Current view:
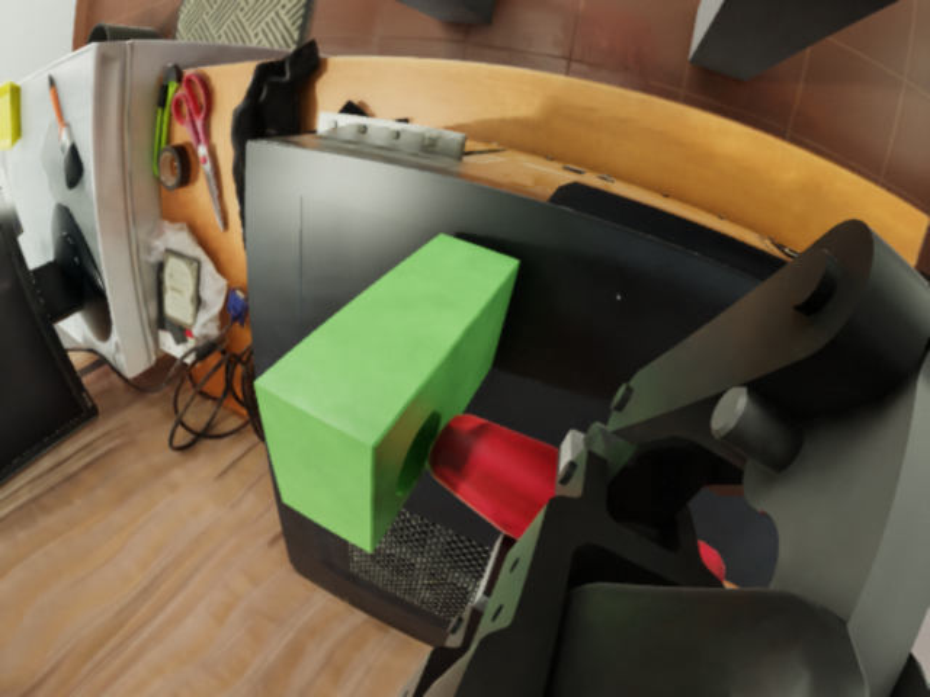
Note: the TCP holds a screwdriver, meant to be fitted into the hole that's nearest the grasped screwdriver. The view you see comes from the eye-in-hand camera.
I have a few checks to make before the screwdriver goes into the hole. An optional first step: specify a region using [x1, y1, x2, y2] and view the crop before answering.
[330, 290, 570, 530]
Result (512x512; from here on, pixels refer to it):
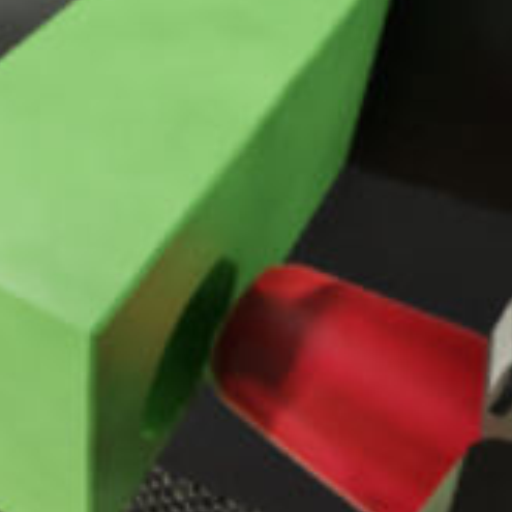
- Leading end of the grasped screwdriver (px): (229, 313)
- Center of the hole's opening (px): (192, 346)
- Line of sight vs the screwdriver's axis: 85.3°
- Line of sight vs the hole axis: 78.0°
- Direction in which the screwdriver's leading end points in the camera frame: [-0.86, -0.49, 0.13]
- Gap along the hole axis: 2.9 mm
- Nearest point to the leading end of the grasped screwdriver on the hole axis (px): (211, 354)
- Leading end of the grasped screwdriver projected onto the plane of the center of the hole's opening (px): (210, 305)

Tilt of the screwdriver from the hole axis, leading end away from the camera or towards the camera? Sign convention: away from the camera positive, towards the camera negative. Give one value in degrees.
-6.2

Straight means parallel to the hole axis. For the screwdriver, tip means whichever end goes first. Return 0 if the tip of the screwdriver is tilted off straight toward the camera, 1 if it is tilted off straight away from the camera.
0
